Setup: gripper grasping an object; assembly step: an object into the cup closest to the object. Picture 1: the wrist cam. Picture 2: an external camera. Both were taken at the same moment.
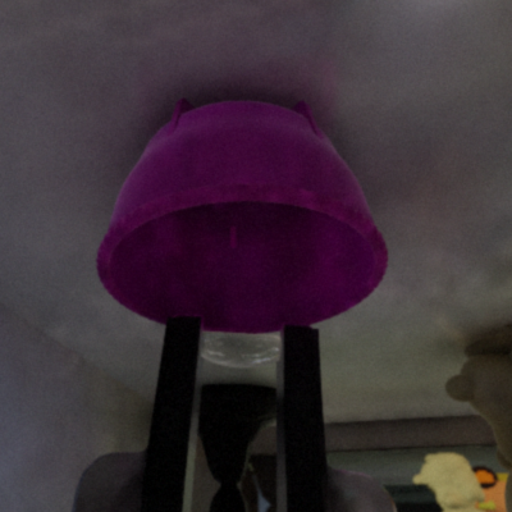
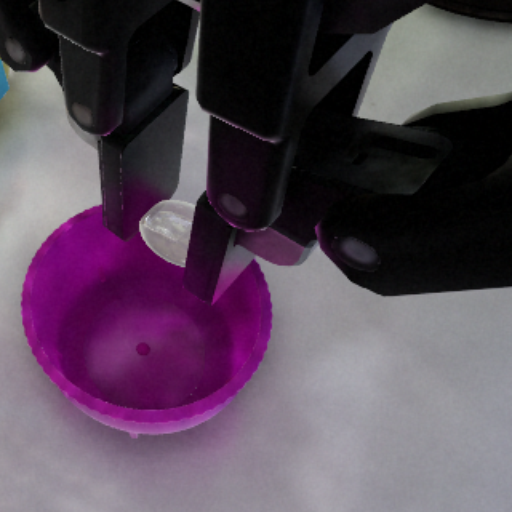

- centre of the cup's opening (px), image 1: [241, 282]
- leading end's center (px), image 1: [240, 333]
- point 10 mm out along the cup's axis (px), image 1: [242, 327]
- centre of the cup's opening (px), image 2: [140, 293]
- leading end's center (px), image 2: [179, 240]
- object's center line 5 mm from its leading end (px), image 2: [186, 225]
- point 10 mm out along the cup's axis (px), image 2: [138, 271]
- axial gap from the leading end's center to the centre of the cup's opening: 5.0 mm
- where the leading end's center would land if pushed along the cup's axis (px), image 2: [179, 251]
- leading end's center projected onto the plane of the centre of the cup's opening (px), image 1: [239, 312]
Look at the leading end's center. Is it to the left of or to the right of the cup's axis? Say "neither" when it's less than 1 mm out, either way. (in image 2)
right
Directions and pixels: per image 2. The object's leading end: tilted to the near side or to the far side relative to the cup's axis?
near side
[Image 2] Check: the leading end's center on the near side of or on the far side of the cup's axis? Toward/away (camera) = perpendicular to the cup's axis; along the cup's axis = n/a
far side
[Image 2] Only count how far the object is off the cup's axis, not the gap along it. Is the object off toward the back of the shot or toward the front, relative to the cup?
Toward the back
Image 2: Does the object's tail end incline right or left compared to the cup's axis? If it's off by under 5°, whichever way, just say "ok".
right
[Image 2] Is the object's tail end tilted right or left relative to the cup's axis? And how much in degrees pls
right, 16.0°
